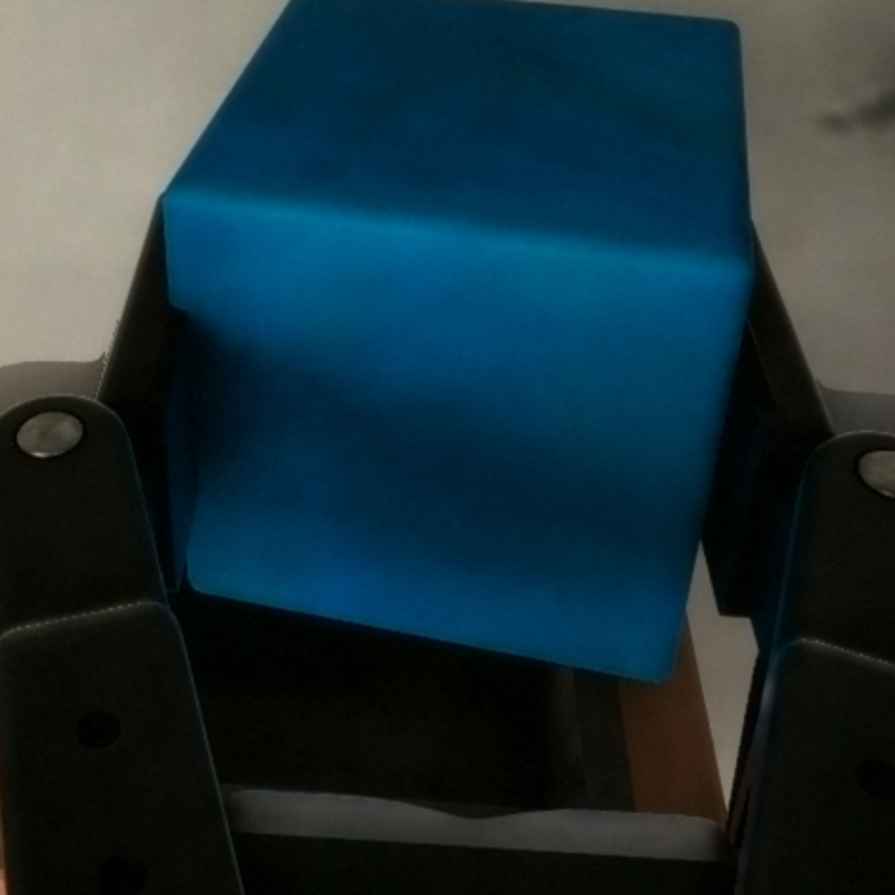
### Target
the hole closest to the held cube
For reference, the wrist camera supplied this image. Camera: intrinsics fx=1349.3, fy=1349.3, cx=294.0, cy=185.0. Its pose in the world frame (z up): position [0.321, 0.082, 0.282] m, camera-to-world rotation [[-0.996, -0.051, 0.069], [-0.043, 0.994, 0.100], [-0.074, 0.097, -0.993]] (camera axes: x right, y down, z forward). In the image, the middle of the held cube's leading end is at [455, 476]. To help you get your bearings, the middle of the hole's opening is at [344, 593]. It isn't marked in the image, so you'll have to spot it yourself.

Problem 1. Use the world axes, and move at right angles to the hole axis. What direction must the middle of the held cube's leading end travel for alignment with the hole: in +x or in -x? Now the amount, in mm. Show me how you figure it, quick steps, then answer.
Move right ≈ -12.1 mm, along [-1.00, 0.01, 0.03]
Move away from the camera ≈ -4.3 mm, along [-0.03, -0.44, -0.90]
x: -12.1 × -1.0 + -4.3 × -0.03 = 12.2 mm
Answer: +x, 12.2 mm

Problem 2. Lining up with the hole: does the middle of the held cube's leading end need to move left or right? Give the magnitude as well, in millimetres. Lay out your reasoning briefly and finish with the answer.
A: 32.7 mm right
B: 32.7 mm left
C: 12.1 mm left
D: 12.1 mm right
Leading end at [455, 476], hole at [344, 593]
Gap along the axis ≈ 16.6 mm
Pushed straight in, it lands at [446, 576]
Its miss has a component of 100.3 px right
Scale that way ≈ 8.26 px/mm
Offset = 100.3 / 8.26 = 12.1 mm
Answer: C

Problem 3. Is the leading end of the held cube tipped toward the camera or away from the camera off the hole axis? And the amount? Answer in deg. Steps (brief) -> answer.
If it were straight, the held cube would be seen about 47° from end-on
It's seen about 47° from end-on
Its tail end leans 47 - 47 = 0°
Answer: 0°

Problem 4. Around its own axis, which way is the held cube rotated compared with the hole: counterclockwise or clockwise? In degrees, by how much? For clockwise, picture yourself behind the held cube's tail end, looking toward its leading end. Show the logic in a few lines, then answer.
Across its leading end, its midline runs from [250, 441] to [675, 513]
Matched to the hole, that would run from [243, 464] to [672, 487]
So it's rolled about 10° clockwise
Answer: clockwise, 10°

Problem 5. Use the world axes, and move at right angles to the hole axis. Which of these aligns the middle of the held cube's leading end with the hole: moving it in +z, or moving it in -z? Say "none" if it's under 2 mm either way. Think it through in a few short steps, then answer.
Move right ≈ -12.1 mm, along [-1.00, 0.01, 0.03]
Move away from the camera ≈ -4.3 mm, along [-0.03, -0.44, -0.90]
z: -12.1 × 0.03 + -4.3 × -0.9 = 3.5 mm
Answer: +z

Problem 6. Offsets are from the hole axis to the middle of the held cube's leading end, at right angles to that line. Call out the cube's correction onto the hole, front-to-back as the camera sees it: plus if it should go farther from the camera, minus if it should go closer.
-4.3 mm

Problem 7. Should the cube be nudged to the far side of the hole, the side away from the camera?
No

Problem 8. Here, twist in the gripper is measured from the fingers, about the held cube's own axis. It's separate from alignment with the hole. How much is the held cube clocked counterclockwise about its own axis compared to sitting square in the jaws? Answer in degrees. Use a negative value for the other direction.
-10

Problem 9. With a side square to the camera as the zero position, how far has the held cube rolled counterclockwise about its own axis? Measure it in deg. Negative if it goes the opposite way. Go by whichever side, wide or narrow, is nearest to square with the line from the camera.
-6

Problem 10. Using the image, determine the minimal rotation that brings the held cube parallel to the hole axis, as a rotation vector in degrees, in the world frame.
[-1, 0, -1]

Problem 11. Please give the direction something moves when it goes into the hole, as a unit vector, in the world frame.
[0.00, 0.90, -0.44]

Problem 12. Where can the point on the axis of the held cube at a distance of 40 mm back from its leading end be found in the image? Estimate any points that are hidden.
[477, 179]

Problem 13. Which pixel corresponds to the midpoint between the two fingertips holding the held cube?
[443, 253]

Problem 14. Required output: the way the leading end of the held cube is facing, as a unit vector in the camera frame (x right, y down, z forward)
[0.01, 0.86, 0.51]

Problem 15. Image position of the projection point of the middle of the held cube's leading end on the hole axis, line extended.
[348, 493]
